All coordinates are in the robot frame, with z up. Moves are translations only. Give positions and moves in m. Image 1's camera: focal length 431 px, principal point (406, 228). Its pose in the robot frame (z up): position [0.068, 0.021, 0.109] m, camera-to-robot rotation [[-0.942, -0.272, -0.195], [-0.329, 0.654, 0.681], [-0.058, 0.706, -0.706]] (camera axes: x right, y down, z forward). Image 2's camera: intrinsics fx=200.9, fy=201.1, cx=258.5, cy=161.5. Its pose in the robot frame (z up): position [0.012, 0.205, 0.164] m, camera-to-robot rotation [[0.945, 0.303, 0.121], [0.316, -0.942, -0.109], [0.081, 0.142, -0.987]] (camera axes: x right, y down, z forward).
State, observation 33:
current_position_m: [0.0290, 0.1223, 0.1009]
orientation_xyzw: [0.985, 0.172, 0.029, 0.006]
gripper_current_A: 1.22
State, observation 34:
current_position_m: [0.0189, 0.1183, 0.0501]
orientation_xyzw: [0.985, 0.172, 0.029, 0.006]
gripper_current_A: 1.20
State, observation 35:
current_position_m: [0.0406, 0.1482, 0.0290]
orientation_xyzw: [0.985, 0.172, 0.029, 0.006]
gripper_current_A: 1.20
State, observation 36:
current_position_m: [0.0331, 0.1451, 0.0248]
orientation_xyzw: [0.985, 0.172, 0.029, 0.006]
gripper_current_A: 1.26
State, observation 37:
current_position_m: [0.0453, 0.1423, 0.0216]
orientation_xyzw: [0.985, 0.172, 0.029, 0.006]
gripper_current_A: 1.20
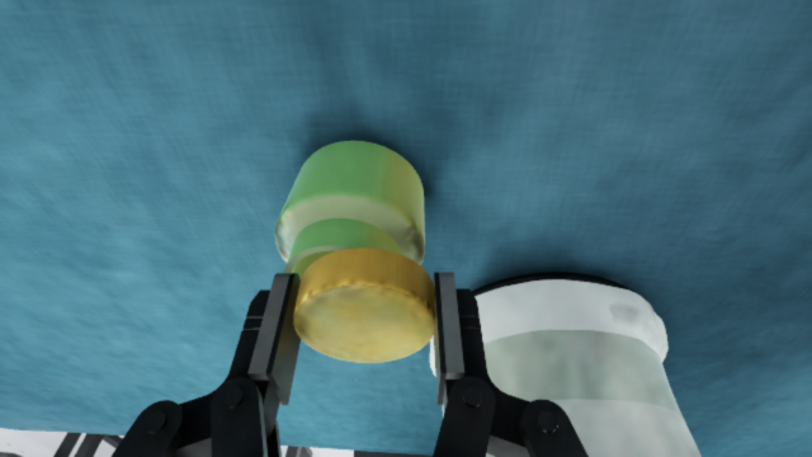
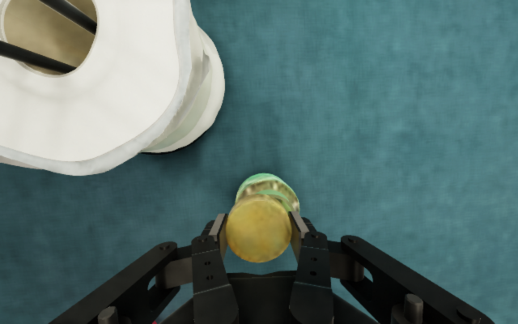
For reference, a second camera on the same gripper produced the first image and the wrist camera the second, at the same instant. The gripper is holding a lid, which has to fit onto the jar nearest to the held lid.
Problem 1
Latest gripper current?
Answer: 1.20 A
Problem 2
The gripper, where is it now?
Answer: [0.0453, 0.1423, 0.0216]
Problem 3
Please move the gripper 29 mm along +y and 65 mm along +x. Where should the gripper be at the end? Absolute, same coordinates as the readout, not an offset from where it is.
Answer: [0.1103, 0.1713, 0.0216]
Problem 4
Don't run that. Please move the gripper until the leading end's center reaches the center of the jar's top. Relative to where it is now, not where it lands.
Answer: [0.0088, 0.0037, -0.0031]
